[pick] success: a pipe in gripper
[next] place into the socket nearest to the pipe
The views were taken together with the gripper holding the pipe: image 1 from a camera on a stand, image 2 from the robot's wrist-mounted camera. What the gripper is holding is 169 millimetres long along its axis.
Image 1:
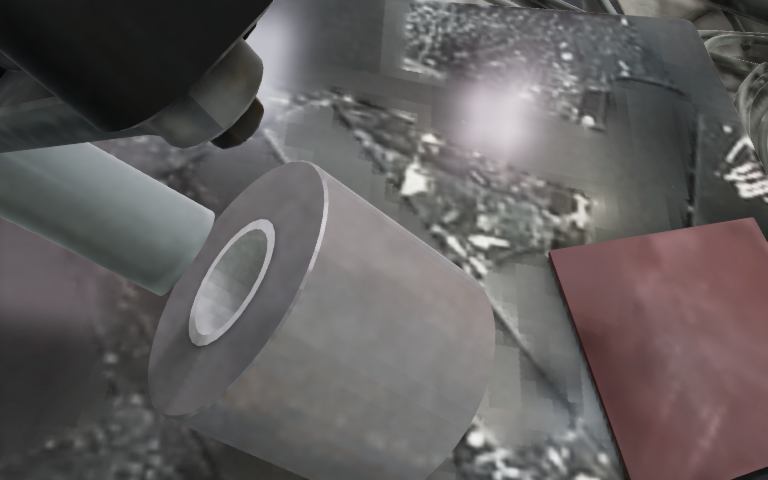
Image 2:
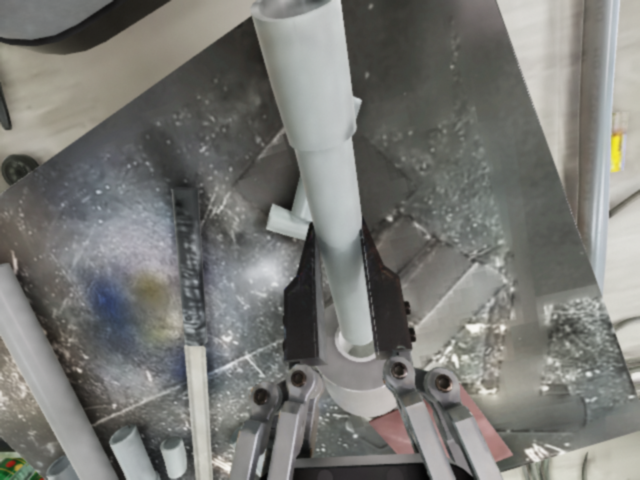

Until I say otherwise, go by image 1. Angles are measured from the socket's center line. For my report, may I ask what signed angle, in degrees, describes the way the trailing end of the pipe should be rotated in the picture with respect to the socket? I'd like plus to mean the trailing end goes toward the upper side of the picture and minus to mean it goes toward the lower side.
+2.4°

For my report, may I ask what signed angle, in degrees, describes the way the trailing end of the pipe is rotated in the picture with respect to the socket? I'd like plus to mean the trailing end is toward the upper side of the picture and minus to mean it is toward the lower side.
-2.4°

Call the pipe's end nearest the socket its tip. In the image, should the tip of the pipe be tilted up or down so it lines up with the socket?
down

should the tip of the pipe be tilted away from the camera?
yes
